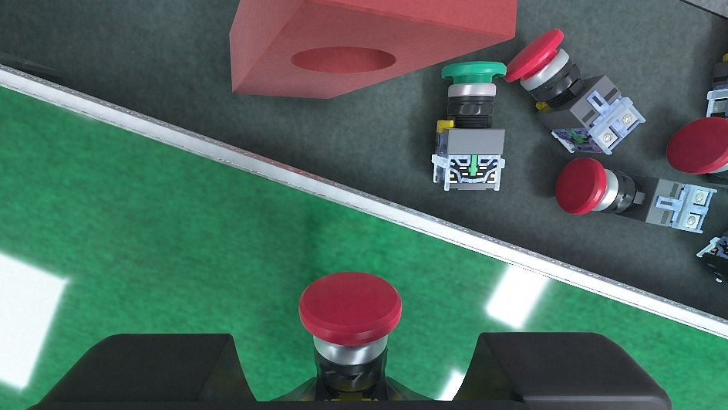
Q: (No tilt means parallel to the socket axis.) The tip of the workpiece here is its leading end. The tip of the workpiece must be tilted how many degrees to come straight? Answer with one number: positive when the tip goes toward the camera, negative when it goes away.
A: -7°

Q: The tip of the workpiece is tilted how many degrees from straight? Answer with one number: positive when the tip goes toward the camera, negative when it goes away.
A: +7°

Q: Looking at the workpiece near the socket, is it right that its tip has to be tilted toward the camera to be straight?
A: No

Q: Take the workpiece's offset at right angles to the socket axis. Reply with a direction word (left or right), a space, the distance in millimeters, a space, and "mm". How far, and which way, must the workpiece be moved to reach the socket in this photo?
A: left 2 mm

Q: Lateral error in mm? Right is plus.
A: 2 mm

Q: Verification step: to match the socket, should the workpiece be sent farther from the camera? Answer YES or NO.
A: YES
